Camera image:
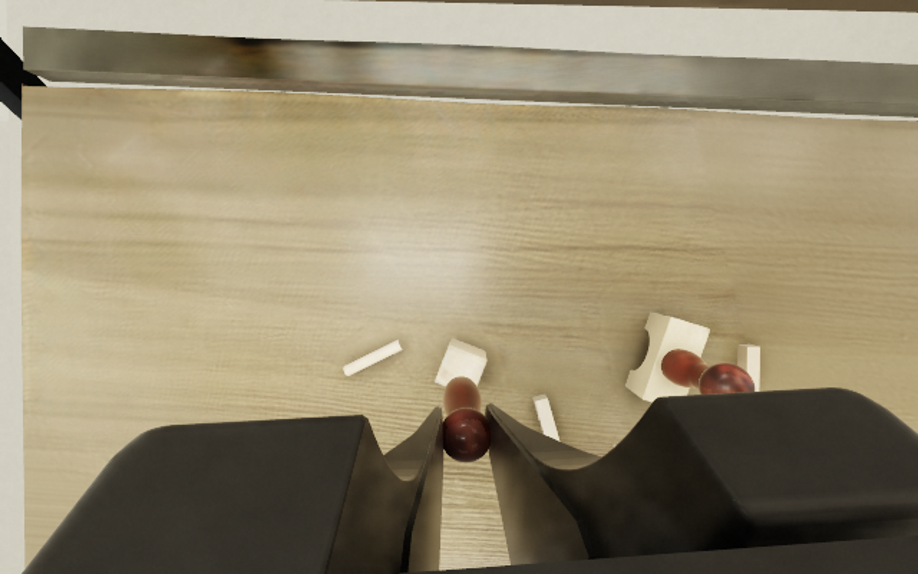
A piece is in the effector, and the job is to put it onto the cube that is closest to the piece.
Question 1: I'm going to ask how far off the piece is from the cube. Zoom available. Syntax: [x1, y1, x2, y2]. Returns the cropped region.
[370, 240, 600, 470]
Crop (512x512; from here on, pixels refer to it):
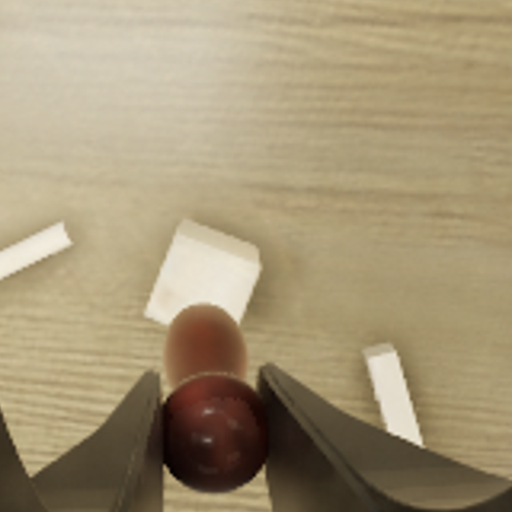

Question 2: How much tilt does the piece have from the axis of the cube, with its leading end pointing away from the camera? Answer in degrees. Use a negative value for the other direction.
5.8

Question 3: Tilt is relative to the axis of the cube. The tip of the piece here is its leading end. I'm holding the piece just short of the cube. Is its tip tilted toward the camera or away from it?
Away from the camera.

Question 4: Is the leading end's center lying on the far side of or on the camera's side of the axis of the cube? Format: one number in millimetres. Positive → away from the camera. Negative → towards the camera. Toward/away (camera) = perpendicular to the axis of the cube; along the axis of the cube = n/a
-6.6

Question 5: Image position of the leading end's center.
(203, 339)

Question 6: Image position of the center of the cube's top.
(202, 292)

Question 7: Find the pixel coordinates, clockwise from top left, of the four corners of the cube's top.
(176, 234), (262, 267), (228, 351), (143, 317)

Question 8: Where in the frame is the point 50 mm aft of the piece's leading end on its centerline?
(213, 407)

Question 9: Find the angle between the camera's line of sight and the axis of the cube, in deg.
16.2°

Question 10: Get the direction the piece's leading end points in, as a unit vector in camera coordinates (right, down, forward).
[-0.03, 0.05, 1.00]

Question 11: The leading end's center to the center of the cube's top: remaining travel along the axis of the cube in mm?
Hard to tell from this far: roughly 47 to 74 mm. A closer look would help.
